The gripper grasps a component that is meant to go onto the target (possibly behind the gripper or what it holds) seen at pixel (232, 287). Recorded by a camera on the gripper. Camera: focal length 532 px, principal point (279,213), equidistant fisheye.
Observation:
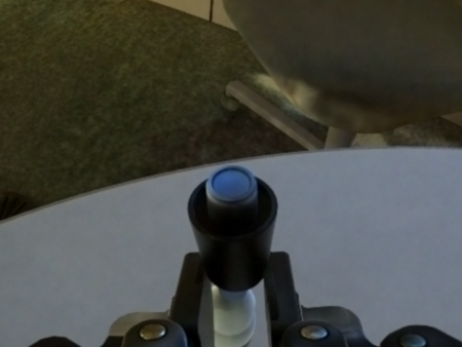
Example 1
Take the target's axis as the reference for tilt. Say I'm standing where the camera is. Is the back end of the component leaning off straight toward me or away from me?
Away
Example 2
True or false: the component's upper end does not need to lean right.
false
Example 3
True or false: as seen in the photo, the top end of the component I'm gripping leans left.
True
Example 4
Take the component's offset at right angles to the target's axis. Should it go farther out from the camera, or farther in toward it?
Farther out from the camera, 2.0 mm.
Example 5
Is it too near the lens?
Yes
